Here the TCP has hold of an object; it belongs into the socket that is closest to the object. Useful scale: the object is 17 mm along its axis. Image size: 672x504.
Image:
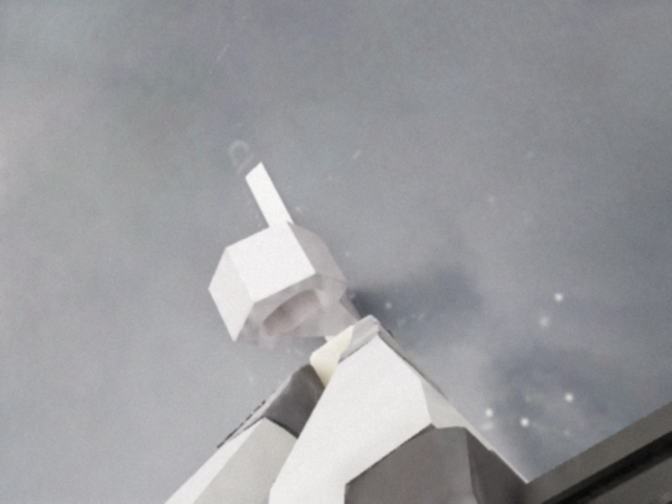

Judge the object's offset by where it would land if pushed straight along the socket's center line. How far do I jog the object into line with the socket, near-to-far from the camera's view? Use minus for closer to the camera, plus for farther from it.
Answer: +9.9 mm
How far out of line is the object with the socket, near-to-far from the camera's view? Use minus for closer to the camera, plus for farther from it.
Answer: -9.9 mm
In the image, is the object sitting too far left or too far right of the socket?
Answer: Right
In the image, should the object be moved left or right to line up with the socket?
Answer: Left
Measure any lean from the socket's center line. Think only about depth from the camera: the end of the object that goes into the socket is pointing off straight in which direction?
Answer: Toward the camera
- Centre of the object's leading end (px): (334, 339)
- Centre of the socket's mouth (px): (292, 313)
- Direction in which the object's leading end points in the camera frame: [-0.52, -0.82, 0.26]
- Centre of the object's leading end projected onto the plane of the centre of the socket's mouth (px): (304, 286)
